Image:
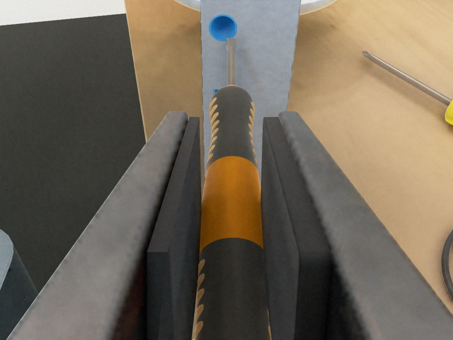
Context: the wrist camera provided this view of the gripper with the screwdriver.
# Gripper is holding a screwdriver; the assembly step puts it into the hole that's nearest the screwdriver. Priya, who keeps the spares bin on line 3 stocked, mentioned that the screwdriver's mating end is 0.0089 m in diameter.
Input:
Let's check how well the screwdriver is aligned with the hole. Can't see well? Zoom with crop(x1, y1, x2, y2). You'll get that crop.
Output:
crop(170, 0, 290, 120)
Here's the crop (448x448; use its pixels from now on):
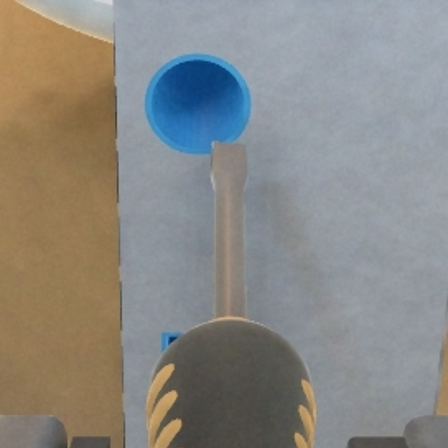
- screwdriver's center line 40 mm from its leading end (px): [232, 377]
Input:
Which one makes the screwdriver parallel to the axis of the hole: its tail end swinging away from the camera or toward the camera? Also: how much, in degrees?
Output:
away, 1°
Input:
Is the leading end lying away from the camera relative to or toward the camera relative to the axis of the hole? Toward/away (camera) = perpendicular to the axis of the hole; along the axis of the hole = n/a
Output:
toward
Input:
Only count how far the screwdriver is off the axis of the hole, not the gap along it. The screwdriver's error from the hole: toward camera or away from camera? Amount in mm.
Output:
Toward camera, 2.8 mm.
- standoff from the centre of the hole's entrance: 14.3 mm
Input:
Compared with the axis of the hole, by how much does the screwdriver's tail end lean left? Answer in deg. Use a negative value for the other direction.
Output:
-1
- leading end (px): [229, 146]
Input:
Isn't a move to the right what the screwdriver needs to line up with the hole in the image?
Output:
No
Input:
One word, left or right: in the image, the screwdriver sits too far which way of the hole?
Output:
right
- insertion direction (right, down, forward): [0.01, -0.68, 0.73]
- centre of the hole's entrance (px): [197, 105]
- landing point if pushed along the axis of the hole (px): [229, 80]
